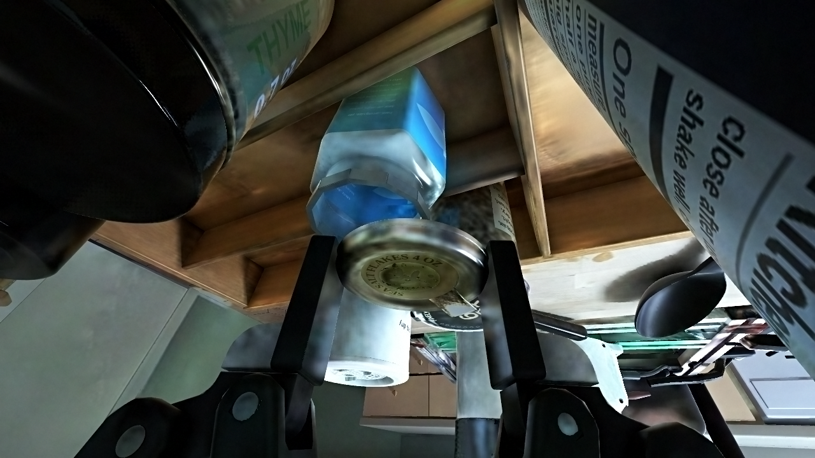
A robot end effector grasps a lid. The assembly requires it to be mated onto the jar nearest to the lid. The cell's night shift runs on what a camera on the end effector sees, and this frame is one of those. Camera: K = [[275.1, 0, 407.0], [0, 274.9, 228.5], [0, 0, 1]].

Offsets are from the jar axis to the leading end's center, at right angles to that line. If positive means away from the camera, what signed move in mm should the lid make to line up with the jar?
-2 mm

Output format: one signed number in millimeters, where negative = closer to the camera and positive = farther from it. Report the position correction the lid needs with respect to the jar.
-2

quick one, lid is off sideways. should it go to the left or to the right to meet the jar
to the left

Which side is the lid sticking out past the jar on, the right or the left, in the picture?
right
